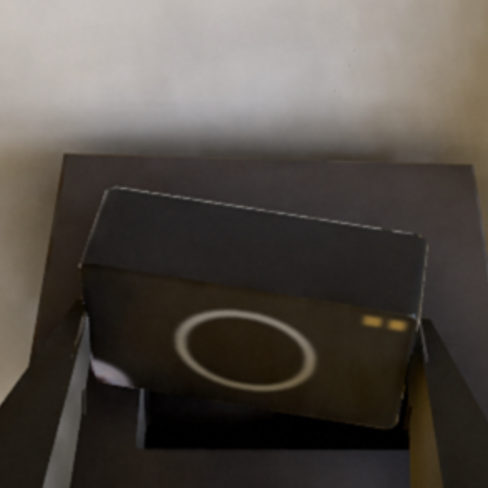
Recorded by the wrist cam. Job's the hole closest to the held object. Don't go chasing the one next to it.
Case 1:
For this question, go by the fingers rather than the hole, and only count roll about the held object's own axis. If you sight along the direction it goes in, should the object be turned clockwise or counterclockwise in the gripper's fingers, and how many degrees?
Counterclockwise, 8 degrees
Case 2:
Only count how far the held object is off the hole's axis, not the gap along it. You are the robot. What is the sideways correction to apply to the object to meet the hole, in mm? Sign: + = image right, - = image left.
+4.9 mm
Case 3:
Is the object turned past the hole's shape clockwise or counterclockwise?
clockwise
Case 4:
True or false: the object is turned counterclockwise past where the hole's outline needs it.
False
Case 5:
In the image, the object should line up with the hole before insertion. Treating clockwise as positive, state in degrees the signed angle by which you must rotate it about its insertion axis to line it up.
-10°
